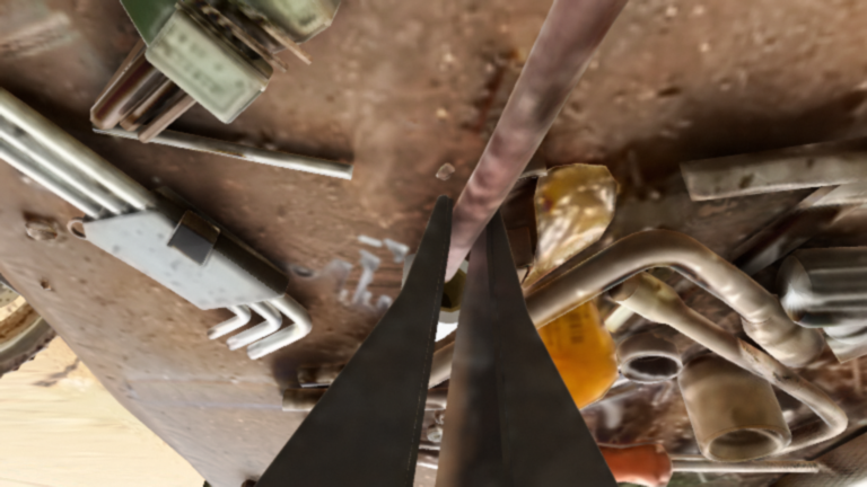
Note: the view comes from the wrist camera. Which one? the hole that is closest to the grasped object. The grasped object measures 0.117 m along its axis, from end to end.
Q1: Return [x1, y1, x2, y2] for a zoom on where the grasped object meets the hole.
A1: [340, 190, 500, 350]
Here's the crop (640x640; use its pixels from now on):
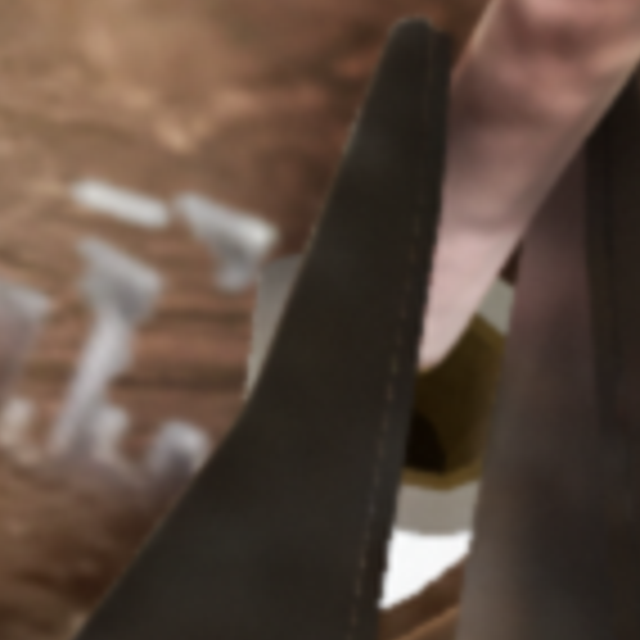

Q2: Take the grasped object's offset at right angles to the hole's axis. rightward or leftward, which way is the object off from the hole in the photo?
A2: leftward

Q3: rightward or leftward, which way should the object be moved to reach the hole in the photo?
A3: rightward

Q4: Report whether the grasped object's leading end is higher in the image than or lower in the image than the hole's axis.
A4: lower

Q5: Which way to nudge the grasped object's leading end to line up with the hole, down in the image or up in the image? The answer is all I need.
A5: up

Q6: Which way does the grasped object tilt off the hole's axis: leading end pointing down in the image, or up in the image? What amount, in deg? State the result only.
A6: 4 degrees down

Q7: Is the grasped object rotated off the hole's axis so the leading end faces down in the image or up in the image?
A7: down
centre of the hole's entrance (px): (432, 394)
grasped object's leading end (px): (399, 314)
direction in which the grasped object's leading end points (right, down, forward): [-0.16, 0.35, 0.92]
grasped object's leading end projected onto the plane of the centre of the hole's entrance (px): (323, 430)
